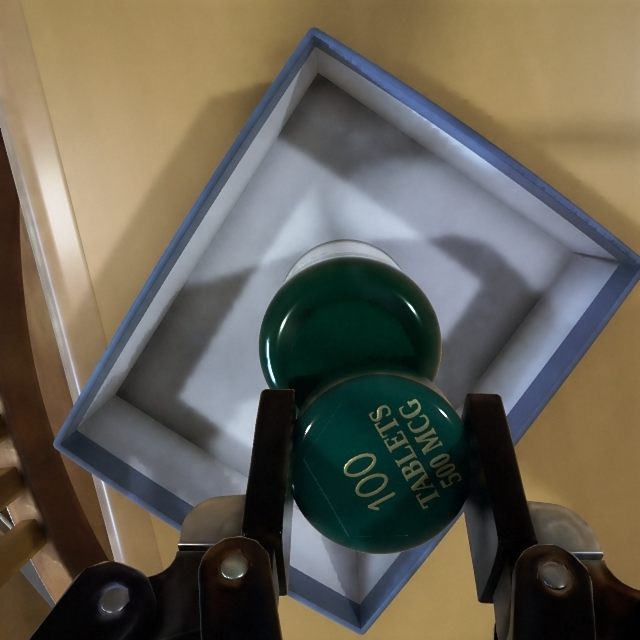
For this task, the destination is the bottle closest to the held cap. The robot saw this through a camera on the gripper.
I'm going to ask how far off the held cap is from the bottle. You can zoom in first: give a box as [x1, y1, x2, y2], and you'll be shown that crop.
[180, 230, 550, 600]
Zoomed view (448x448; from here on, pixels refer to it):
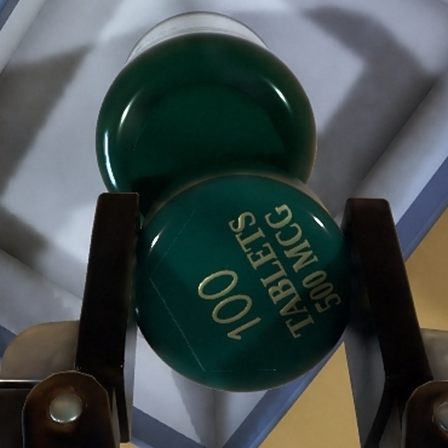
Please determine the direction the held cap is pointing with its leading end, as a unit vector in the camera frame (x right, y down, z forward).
[0.04, -0.12, 0.99]
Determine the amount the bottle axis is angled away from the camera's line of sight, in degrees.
15.7
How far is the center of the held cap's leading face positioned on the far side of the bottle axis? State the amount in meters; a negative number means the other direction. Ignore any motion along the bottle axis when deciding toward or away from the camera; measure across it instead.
0.0170
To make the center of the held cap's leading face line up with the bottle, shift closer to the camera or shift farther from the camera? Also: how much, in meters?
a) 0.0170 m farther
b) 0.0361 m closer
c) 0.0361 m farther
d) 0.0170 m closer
d
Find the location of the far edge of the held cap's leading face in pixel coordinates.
(250, 351)
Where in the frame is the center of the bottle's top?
(209, 174)
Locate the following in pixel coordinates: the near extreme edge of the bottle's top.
(197, 96)
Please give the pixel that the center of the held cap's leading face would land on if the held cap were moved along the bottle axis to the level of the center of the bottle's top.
(236, 254)
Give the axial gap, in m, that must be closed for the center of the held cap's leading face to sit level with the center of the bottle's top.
0.0013 m
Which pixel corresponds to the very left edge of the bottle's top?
(130, 185)
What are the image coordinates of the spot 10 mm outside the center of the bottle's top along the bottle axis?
(210, 189)
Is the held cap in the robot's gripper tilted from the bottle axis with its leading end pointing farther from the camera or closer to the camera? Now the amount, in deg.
3.7° farther
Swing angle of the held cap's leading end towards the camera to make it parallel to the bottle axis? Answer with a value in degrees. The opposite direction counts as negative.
3.7
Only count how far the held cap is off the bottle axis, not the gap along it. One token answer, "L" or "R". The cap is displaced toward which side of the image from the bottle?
R
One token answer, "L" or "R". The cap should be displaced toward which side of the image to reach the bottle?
L
